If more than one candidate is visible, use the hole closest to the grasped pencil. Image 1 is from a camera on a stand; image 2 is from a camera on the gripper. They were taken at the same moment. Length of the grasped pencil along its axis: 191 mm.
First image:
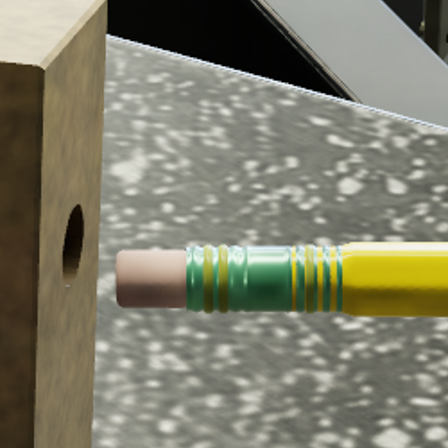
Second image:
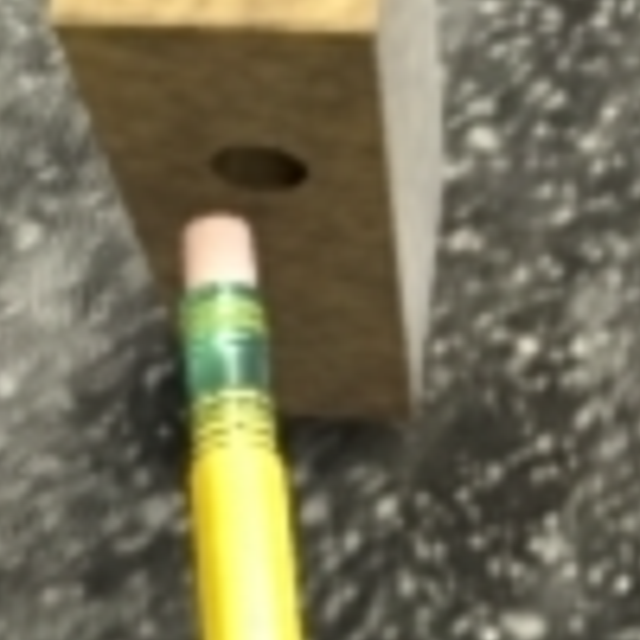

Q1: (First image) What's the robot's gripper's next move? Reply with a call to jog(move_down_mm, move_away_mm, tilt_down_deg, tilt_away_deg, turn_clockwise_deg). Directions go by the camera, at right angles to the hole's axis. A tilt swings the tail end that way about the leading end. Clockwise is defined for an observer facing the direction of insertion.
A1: jog(-3.0, 2.4, 8, -10, 0)
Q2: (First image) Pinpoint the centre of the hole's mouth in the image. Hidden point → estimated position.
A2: [73, 245]
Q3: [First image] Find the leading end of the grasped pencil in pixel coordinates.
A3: [116, 278]
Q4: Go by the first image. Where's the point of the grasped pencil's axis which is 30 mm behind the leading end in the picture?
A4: [400, 279]
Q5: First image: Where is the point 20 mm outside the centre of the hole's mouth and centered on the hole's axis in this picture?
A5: [254, 269]
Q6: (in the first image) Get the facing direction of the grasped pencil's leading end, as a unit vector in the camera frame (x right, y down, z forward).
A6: [-0.99, 0.01, 0.14]
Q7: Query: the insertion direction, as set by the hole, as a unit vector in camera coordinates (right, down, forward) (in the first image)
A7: [-0.94, -0.11, 0.32]
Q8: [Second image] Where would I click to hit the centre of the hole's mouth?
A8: [258, 168]
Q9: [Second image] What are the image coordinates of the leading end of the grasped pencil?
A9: [215, 229]
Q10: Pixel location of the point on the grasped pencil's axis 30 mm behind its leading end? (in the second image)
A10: [241, 527]
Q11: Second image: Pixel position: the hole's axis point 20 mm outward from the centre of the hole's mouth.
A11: [229, 365]
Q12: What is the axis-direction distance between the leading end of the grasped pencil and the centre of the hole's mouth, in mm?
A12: 5.7 mm
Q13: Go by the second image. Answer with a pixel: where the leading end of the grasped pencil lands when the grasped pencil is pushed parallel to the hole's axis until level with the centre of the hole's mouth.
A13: [223, 175]
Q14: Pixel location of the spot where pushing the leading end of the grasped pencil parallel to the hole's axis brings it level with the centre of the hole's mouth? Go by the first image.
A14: [64, 271]
